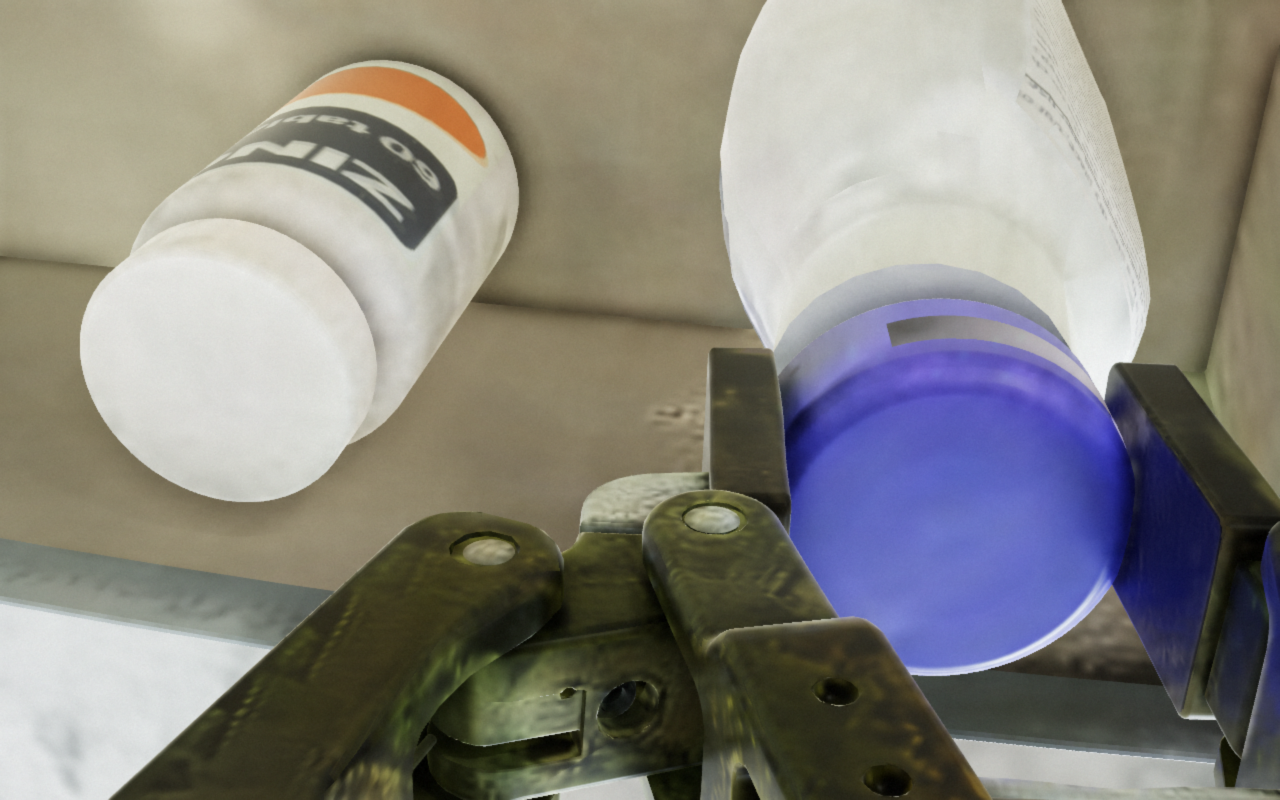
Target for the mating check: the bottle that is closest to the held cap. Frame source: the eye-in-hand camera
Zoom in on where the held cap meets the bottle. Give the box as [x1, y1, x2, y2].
[670, 180, 1200, 710]
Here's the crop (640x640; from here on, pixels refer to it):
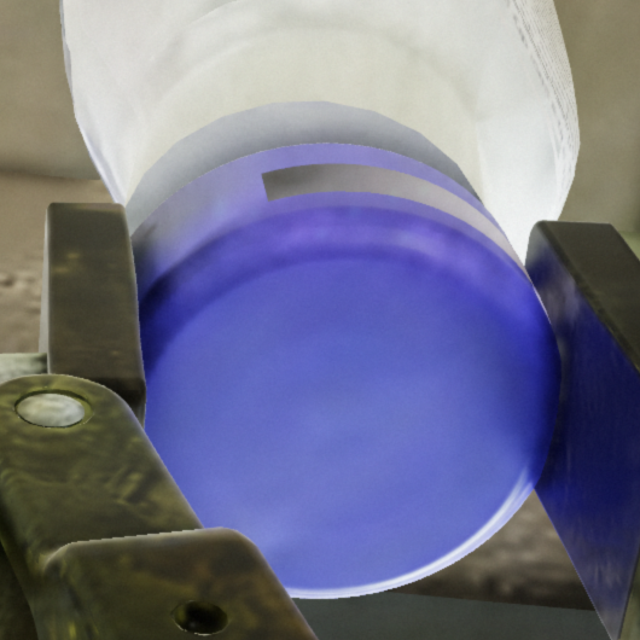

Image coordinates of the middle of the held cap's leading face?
(307, 330)

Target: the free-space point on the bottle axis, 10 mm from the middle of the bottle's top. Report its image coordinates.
(299, 324)

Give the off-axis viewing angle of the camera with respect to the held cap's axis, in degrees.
30°

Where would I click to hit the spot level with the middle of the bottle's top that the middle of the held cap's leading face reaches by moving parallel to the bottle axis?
(309, 299)

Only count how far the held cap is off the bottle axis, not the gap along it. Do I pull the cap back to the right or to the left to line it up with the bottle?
left

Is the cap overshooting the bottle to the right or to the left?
right

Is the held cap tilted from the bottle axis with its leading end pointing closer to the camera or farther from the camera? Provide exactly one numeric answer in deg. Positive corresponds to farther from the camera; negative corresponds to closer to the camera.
+2

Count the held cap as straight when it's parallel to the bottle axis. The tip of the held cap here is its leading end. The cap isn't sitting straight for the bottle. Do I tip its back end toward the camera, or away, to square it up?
Away

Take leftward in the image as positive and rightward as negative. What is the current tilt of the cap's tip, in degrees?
9°

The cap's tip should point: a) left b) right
b

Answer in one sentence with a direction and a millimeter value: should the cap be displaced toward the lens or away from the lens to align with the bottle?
It should be displaced 3.0 mm toward the lens.

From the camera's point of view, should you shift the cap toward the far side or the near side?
The near side
